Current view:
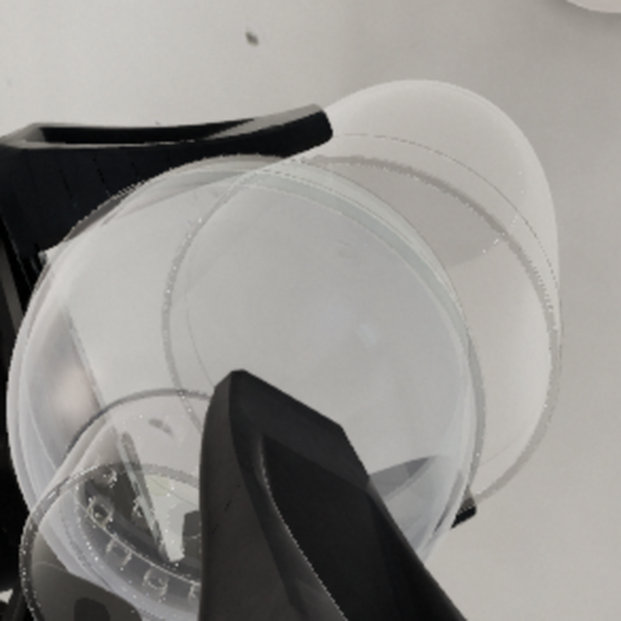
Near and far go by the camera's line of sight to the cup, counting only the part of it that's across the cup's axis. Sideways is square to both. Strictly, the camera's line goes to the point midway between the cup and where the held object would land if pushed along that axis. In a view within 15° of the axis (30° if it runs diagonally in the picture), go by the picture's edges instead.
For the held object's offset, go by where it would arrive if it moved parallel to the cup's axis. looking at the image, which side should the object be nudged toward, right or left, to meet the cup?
right
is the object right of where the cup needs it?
no
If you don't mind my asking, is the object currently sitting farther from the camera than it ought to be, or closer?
closer
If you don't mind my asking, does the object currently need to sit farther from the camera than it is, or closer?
farther
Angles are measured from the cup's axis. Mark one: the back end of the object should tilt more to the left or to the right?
left
